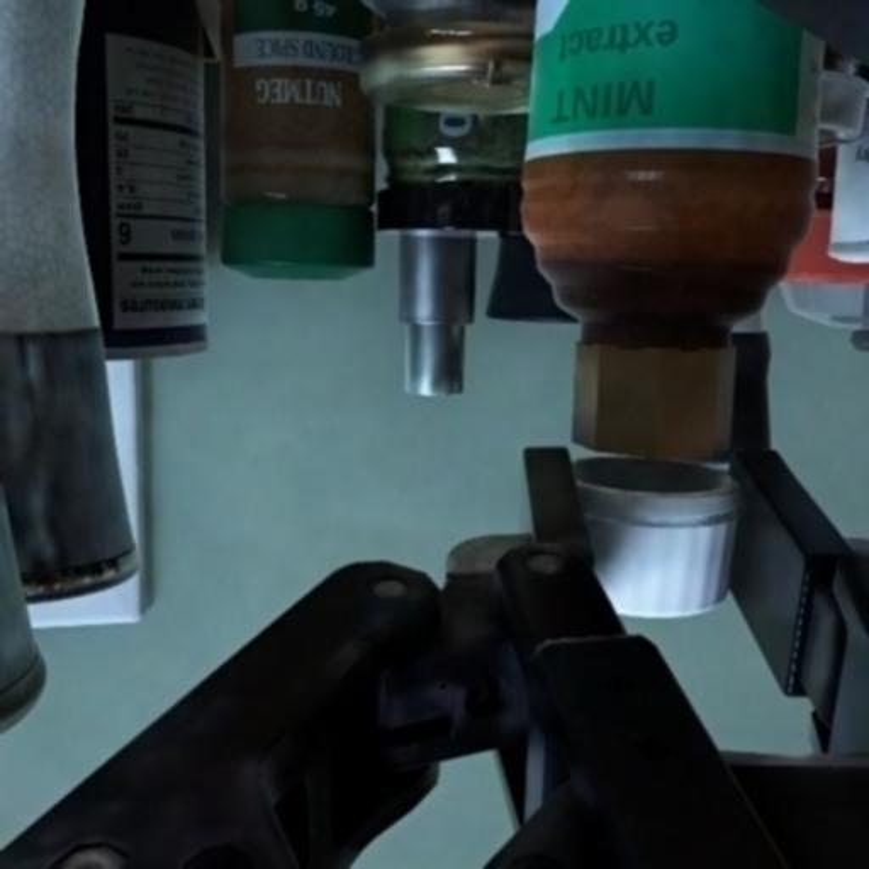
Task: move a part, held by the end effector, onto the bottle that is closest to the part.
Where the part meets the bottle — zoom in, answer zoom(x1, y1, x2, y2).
zoom(480, 370, 780, 670)
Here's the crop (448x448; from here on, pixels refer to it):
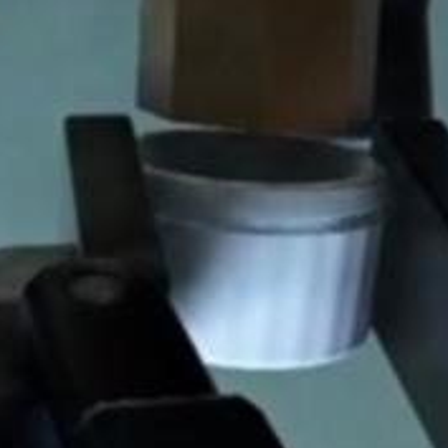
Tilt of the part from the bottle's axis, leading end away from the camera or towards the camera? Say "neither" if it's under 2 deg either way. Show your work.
Leading end at [247, 155]
10 mm back along its center line: [242, 245]
If it were straight, that would be at [242, 246]
The difference has a component of 0.5 px away from the camera
At about 2.19 px/mm, that's 0.5 / 2.19 = 0.2 mm
Its back end leans asin(0.2 / 10) = 1° that way, so its leading end points towards the camera
So: neither
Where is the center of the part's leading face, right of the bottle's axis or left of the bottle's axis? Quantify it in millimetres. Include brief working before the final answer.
Leading end at [247, 155], bottle at [252, 112]
Gap along the axis ≈ 4.4 mm
Pushed straight on, it lands at [249, 114]
Its miss has a component of 3.1 px left
Scale that way ≈ 9.56 px/mm
Offset = 3.1 / 9.56 = 0.3 mm
So: left, 0.3 mm
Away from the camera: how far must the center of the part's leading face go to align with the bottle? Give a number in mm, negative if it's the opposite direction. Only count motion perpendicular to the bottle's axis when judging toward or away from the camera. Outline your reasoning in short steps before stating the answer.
Leading end at [247, 155], bottle at [252, 112]
Gap along the axis ≈ 4.4 mm
Pushed straight on, it lands at [249, 114]
Its miss has a component of 2.2 px towards the camera
Scale that way ≈ 1.44 px/mm
Offset = 2.2 / 1.44 = 1.5 mm
So: 1.5
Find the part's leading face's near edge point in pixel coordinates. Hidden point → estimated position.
[245, 186]
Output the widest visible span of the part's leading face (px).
288 px
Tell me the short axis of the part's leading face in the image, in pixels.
58 px
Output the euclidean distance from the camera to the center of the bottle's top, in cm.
16.9 cm
